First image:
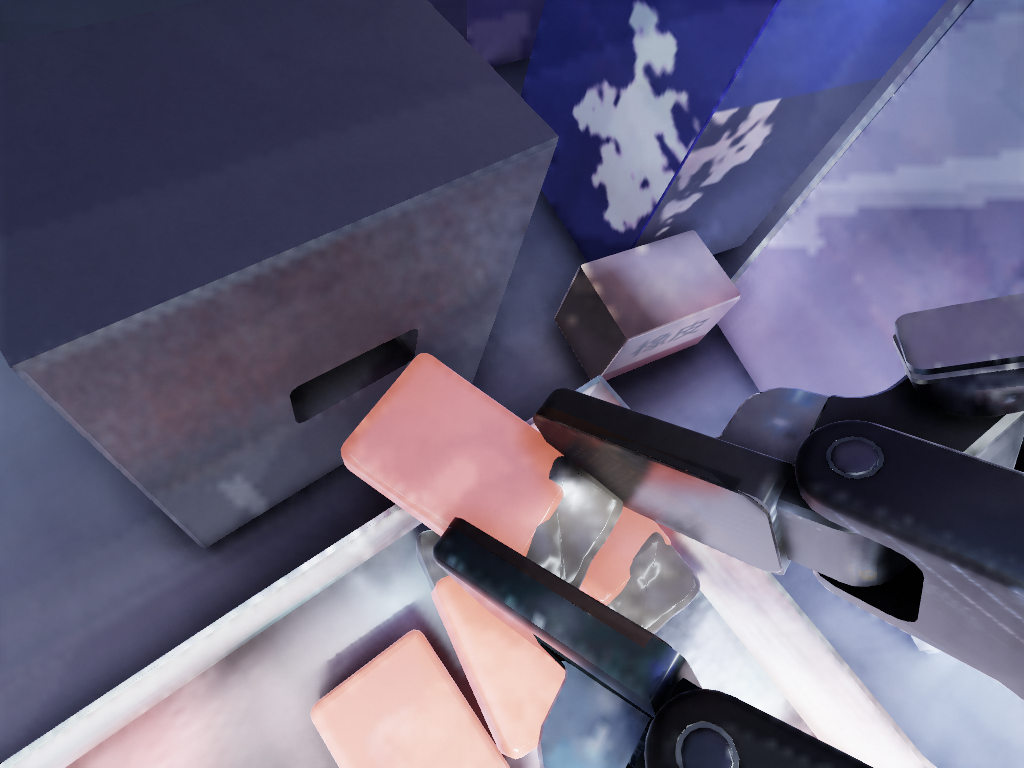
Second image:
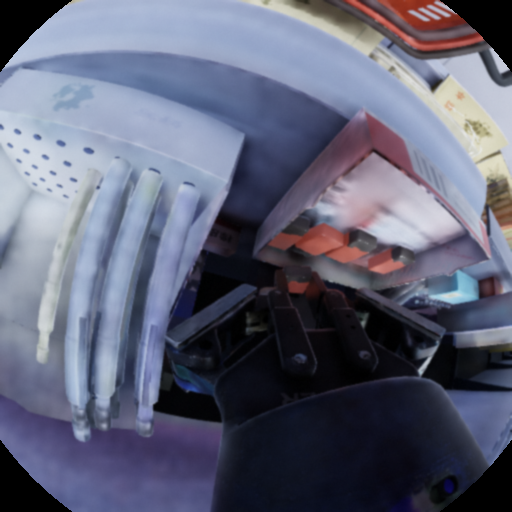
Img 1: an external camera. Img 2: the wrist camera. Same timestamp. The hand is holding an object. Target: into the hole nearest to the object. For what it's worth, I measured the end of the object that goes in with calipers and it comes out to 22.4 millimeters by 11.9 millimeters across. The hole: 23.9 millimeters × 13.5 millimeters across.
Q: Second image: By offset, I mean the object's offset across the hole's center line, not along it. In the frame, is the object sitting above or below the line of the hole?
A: Above

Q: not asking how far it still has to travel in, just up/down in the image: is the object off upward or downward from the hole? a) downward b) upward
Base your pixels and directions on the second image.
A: b

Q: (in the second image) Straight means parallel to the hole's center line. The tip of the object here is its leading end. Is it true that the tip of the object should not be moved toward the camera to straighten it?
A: No

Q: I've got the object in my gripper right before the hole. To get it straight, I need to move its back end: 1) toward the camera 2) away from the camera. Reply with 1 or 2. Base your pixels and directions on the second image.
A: 2

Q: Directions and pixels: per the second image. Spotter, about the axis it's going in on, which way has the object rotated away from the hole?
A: Counterclockwise

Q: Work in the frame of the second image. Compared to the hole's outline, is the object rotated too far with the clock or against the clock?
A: against

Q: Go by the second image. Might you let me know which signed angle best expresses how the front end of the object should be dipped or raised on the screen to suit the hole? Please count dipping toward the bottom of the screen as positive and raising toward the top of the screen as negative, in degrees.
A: -13°

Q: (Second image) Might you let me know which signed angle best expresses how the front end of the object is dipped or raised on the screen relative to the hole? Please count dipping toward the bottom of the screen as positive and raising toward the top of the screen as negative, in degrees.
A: +13°
